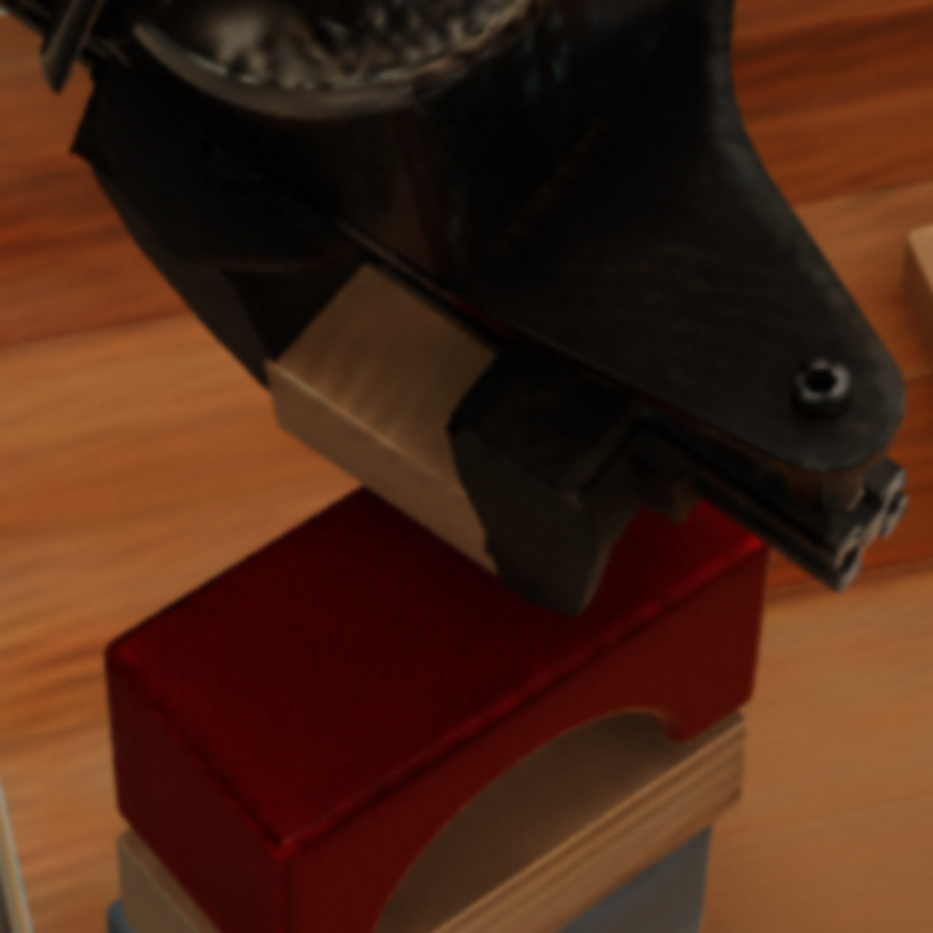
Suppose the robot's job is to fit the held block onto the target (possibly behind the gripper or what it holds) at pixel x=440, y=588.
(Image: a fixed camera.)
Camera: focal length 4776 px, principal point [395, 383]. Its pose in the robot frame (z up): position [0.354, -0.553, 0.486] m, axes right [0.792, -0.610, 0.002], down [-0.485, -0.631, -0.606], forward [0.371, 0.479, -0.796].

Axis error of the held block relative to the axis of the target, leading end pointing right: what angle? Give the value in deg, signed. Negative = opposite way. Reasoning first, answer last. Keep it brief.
Leading end at [482, 393]
10 mm back along its center line: [477, 347]
If it were straight, that would be at [483, 331]
The difference has a component of 6.0 px left
At about 10.33 px/mm, that's 6.0 / 10.33 = 0.6 mm
Its back end leans asin(0.6 / 10) = 3° that way, so its leading end points right
Final answer: 3

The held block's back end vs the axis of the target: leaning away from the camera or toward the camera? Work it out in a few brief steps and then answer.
If it were straight, the held block would be seen about 37° from end-on
It's seen about 27° from end-on
Its back end leans 37 - 27 = 10° toward the camera, so its leading end points away from the camera
Final answer: toward

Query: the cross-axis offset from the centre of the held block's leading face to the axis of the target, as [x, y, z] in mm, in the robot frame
[-14.4, -11.9, 0.0]

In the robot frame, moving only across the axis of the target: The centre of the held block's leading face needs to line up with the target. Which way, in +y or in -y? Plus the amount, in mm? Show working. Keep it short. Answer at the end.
Move right ≈ -3.7 mm, along [0.78, -0.63, 0.00]
Move away from the camera ≈ -18.3 mm, along [0.63, 0.78, 0.00]
y: -3.7 × -0.63 + -18.3 × 0.78 = -11.9 mm
Final answer: -y, 11.9 mm

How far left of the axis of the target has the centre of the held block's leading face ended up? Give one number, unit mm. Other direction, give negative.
-3.7

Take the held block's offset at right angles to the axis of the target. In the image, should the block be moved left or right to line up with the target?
Left

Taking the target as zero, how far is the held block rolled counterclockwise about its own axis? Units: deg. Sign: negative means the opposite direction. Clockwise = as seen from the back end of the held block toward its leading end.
14

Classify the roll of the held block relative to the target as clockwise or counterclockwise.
counterclockwise

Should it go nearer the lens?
Yes

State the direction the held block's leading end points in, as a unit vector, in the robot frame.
[0.16, 0.11, -0.98]

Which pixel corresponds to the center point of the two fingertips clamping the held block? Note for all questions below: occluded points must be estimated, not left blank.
[472, 403]

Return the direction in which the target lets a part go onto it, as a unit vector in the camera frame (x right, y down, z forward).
[0.00, 0.61, 0.80]

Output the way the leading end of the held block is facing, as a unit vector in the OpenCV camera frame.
[0.06, 0.45, 0.89]

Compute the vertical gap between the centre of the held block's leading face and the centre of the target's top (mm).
7.5 mm

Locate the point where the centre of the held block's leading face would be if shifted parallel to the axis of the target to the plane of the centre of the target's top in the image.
[480, 438]
